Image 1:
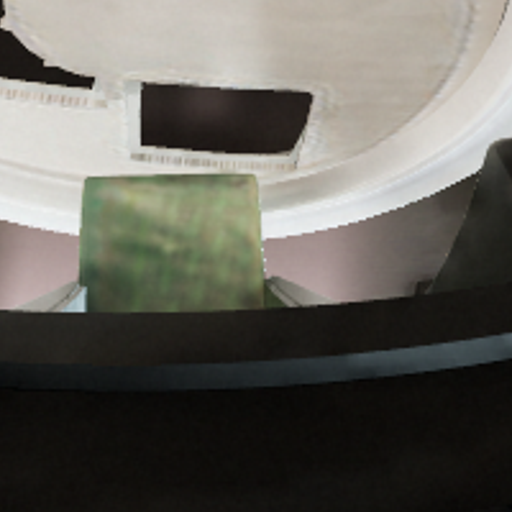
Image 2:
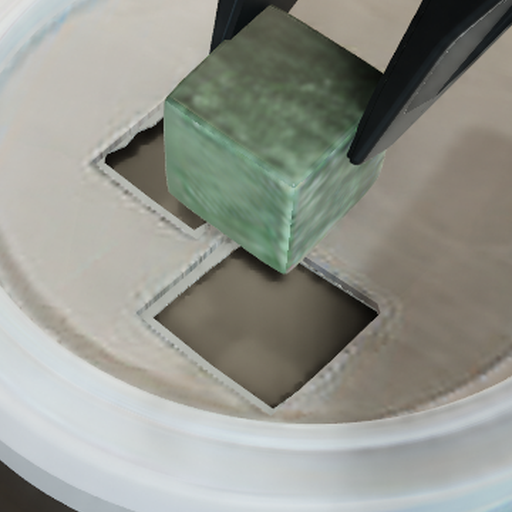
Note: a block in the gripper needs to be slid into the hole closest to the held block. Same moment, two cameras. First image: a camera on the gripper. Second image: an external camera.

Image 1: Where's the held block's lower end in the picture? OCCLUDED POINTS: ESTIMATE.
(172, 200)

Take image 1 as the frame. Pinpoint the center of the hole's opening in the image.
(216, 130)

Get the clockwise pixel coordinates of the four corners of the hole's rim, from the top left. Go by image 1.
(123, 79), (316, 91), (298, 171), (130, 161)

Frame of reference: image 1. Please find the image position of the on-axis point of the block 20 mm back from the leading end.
(173, 304)

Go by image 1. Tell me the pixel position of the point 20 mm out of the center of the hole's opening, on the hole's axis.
(210, 217)

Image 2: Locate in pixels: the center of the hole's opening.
(258, 312)

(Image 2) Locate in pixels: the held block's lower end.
(272, 186)

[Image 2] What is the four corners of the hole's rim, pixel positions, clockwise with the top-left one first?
(132, 316), (245, 216), (385, 308), (273, 419)

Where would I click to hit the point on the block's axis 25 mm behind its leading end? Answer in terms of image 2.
(279, 105)

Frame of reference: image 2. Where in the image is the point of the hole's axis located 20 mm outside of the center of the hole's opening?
(260, 249)

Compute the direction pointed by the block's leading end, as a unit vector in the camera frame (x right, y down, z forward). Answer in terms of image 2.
[0.04, 0.45, 0.89]

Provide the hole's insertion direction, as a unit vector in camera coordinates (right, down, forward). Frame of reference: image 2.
[0.05, 0.57, 0.82]

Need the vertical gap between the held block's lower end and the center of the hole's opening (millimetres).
22.2 mm

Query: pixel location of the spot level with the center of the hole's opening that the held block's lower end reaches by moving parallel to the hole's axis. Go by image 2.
(269, 259)

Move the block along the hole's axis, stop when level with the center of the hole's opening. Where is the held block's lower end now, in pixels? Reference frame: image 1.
(182, 98)

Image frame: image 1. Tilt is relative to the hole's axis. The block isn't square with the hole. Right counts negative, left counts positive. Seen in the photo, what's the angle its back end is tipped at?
-6°

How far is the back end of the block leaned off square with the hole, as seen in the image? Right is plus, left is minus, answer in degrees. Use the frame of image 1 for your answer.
6°

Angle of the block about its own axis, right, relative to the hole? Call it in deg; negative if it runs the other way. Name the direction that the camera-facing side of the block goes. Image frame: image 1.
-1

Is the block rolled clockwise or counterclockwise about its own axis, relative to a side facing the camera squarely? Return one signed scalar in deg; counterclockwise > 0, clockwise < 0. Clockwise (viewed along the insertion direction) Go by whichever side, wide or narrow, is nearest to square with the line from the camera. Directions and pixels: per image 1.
1

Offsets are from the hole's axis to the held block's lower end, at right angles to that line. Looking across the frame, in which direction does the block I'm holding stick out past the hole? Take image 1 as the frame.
To the left.

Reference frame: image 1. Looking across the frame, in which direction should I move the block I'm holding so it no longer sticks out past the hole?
To the right.

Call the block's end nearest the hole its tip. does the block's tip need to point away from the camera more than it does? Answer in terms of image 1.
yes

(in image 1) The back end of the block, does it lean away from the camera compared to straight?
Yes

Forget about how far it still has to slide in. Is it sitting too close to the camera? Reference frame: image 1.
Yes

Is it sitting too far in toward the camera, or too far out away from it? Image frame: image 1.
Too far in toward the camera

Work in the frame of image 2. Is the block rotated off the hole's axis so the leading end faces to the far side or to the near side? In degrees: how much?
Far side, 8°

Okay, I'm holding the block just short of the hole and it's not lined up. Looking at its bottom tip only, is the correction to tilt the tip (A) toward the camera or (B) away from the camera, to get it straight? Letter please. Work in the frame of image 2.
A

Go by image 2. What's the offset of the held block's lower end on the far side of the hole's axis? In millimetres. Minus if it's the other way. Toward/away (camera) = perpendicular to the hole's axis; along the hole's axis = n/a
13.7

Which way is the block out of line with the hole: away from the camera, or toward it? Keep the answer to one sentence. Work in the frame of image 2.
It is out of line away from the camera.
